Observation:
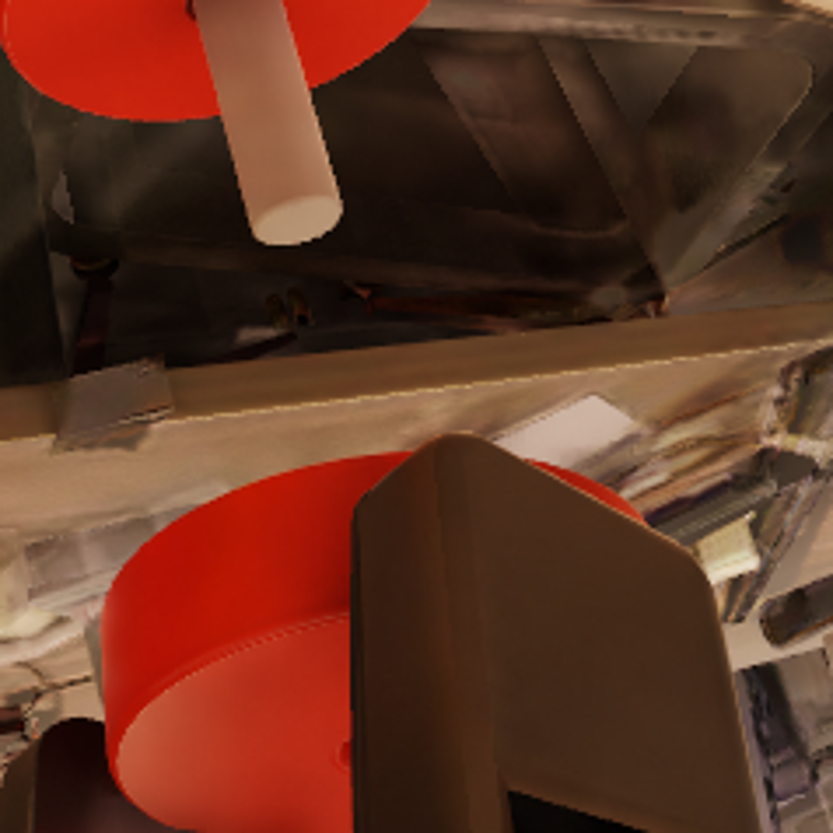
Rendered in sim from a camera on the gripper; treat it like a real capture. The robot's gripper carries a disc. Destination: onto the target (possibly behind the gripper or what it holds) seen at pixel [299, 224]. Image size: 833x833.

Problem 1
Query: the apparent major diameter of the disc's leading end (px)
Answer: 562 px
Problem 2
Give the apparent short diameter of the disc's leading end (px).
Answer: 275 px
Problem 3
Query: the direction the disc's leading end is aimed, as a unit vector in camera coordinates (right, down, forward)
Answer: [-0.16, -0.78, 0.60]
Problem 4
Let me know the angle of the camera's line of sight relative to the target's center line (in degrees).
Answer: 64 deg
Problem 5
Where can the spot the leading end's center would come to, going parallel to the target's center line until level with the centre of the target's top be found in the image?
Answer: (271, 219)
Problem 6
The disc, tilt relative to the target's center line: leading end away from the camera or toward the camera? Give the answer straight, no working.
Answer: away
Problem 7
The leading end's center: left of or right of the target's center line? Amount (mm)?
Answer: left, 2 mm
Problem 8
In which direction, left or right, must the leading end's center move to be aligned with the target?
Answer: right
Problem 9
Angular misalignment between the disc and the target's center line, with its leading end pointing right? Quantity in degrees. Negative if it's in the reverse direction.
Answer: 7
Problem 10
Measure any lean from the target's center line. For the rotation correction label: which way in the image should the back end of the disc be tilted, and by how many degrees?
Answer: Right, 7°
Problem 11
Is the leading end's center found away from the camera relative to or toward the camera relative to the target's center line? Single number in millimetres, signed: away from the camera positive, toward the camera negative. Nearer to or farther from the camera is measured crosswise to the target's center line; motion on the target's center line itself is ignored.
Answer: -2
